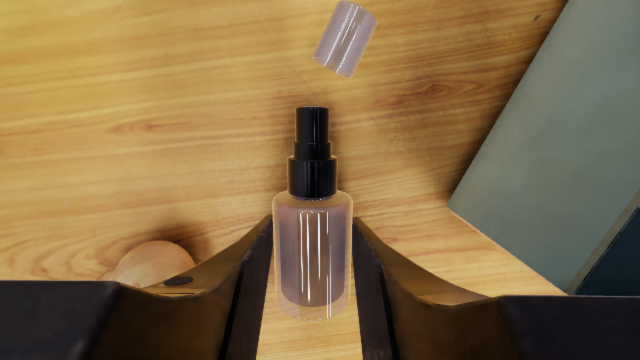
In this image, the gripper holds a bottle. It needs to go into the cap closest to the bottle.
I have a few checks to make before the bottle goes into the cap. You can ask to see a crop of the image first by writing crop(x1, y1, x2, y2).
crop(160, 0, 420, 260)
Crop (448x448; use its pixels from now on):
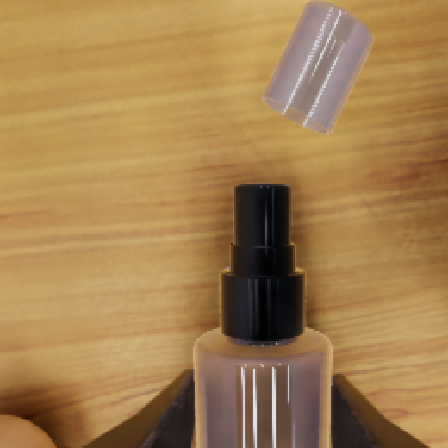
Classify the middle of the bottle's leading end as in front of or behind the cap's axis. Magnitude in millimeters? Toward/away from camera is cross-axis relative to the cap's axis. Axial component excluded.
Unclear from this view: probably between 12.0 mm in front and 0.0 mm. A closer look or another angle would help.
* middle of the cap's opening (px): (296, 116)
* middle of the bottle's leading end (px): (262, 184)
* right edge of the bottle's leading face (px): (291, 184)
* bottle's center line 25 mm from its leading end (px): (262, 283)
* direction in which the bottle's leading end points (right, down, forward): [0.00, -0.98, -0.22]
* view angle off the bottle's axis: 89 deg
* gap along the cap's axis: 18.7 mm
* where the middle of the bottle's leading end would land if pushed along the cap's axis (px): (295, 113)
